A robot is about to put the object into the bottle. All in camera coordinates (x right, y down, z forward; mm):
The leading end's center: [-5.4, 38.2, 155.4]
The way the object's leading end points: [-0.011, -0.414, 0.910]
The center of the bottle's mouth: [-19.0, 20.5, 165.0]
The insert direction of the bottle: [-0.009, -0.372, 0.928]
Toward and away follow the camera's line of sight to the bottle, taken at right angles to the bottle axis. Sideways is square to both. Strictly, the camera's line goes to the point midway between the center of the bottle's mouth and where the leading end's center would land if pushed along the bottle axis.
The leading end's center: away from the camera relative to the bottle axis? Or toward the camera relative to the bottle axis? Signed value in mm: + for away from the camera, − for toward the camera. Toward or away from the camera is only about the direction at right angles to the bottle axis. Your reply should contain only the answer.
11.0
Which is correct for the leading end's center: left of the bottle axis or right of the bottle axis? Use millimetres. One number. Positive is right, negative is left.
14.9
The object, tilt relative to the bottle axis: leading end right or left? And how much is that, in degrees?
0°
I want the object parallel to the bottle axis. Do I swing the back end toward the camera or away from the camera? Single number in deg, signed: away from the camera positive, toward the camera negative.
-3
